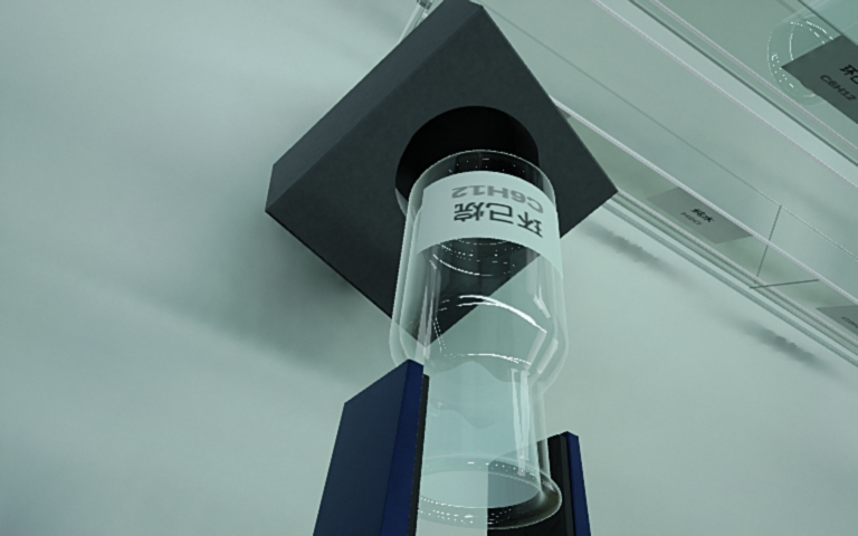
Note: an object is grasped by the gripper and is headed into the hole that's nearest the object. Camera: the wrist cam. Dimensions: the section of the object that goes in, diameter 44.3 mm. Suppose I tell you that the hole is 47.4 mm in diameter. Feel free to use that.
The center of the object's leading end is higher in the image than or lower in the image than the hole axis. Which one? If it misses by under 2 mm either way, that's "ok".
lower
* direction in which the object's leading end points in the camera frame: [0.08, -0.76, 0.65]
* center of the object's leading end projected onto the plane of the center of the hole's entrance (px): (472, 189)
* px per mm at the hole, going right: 3.1
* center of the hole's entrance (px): (469, 181)

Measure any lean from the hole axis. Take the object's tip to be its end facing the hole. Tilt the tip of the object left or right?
Left

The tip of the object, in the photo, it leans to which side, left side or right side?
right
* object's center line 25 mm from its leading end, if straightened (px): (505, 240)
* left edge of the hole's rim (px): (395, 185)

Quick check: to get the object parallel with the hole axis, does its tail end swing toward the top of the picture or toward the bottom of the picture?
up

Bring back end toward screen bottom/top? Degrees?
Toward screen top, 21°
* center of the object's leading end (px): (481, 204)
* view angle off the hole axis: 25 degrees
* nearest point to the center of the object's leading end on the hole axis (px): (478, 195)
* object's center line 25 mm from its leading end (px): (479, 266)
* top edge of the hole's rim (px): (471, 105)
